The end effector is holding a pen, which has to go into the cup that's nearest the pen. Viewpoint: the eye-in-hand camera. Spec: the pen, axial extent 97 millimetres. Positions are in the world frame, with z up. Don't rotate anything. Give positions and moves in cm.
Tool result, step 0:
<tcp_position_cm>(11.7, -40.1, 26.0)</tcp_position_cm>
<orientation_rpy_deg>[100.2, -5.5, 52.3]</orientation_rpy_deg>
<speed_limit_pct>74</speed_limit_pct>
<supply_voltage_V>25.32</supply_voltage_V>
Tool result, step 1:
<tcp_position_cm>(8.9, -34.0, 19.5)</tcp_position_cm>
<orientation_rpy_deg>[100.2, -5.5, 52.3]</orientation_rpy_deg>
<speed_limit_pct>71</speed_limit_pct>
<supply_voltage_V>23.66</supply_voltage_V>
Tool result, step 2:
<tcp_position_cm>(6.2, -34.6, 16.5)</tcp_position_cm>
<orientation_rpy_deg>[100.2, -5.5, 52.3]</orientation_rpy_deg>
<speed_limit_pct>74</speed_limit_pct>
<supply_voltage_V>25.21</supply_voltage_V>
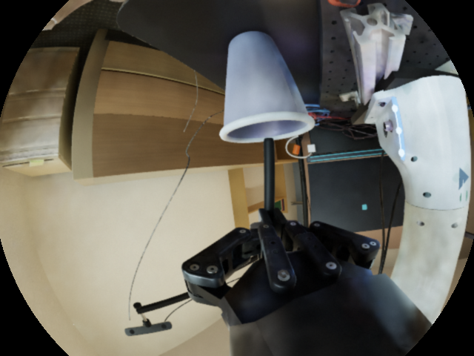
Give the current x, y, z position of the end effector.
(6.2, -34.6, 16.5)
